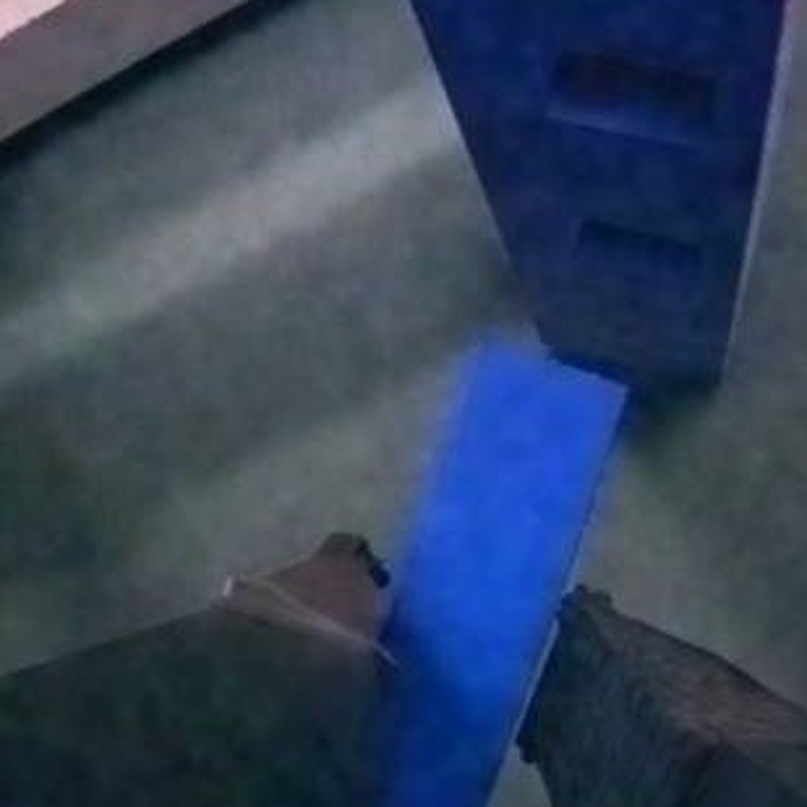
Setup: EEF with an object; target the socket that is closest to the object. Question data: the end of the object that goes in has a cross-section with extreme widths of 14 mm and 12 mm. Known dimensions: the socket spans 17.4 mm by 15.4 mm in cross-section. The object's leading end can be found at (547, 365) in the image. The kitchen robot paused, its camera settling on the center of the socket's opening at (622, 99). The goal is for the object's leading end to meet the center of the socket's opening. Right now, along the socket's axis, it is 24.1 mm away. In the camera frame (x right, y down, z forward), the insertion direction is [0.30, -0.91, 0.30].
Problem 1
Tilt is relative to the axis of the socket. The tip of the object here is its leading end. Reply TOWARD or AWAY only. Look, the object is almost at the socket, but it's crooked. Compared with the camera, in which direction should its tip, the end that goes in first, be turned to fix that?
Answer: AWAY
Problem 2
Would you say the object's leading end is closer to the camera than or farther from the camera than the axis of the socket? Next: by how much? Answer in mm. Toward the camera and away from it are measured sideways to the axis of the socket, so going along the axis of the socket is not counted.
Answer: 10.4 mm farther
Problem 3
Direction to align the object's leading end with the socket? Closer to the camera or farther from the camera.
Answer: Closer
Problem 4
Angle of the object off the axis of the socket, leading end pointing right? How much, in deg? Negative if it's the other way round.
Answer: +1.8
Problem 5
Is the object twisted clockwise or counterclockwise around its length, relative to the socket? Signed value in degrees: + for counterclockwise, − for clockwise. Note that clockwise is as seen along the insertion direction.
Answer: -19.4
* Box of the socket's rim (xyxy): [524, 41, 715, 152]
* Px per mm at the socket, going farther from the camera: 4.5
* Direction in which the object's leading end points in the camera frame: [0.32, -0.93, 0.19]
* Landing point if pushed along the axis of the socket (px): (610, 141)
